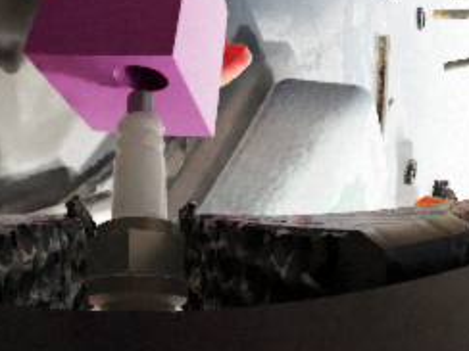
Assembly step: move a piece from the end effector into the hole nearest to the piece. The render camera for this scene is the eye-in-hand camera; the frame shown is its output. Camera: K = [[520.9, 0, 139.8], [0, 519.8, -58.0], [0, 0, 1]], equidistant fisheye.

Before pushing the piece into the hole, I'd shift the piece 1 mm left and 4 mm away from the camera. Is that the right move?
No. That move goes the wrong way. Swing the piece's tail end 8.8° left and 9.3° away from the camera, pivoting on its leading end. Shift the piece 1 mm left and 4 mm toward the camera. Then guide it straight in.
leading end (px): (140, 95)
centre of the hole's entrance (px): (141, 79)
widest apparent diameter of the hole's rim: 55 px
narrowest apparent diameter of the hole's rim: 25 px
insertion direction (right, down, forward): [0.18, -0.73, 0.66]
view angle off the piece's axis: 56.3°
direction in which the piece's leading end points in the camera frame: [0.01, -0.64, 0.77]
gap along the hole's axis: 2 mm
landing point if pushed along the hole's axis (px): (141, 88)
